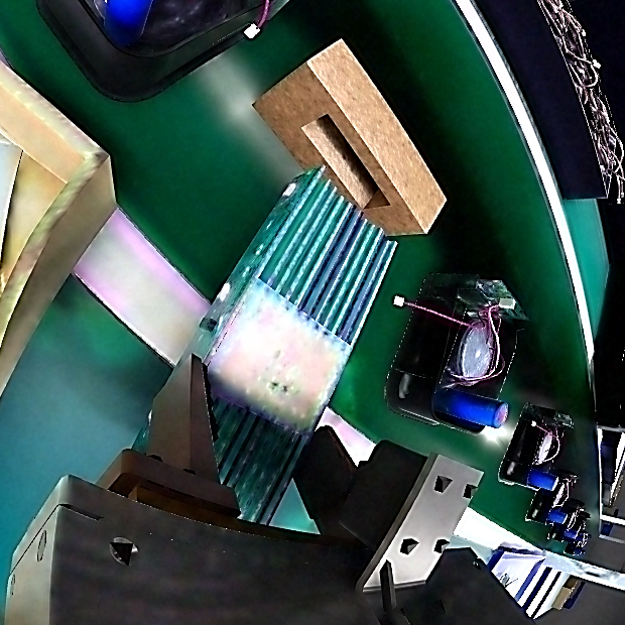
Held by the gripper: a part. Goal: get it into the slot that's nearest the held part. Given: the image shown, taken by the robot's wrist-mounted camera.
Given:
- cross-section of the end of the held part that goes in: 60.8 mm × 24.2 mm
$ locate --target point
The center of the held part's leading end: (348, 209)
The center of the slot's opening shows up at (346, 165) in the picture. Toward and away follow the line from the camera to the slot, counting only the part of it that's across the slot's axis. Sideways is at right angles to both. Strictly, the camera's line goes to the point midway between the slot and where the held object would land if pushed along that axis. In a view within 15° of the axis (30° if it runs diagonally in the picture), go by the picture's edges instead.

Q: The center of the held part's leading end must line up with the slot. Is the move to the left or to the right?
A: Left
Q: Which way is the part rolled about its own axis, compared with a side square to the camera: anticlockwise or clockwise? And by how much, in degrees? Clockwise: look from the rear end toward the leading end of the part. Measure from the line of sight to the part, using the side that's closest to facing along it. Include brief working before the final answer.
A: Across its leading end, its midline runs from (309, 169) to (382, 245)
Square to the camera, that would run from (297, 183) to (399, 237)
So it's rolled about 31° clockwise
=> 31 degrees clockwise
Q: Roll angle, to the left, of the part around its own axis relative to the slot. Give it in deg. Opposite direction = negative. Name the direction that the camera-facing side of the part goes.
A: 1
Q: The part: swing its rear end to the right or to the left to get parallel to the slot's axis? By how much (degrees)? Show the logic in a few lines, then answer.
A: Leading end at (348, 209)
50 mm back along its center line: (305, 291)
If it were straight, that would be at (290, 282)
The difference has a component of 17.1 px to the right
At about 2.17 px/mm, that's 17.1 / 2.17 = 7.9 mm
Its rear end leans asin(7.9 / 50) = 9° that way, so its leading end points to the left
=> 9 degrees left
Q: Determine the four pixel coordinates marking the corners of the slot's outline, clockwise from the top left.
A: (300, 127), (327, 113), (392, 204), (362, 209)
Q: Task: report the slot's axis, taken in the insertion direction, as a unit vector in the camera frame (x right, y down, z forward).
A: [0.55, -0.71, 0.44]
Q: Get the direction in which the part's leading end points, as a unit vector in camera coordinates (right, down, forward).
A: [0.41, -0.79, 0.45]
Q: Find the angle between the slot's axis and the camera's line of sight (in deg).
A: 53
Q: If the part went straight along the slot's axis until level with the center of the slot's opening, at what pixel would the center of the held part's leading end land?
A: (369, 183)
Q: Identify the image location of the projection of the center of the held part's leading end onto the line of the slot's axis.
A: (324, 190)
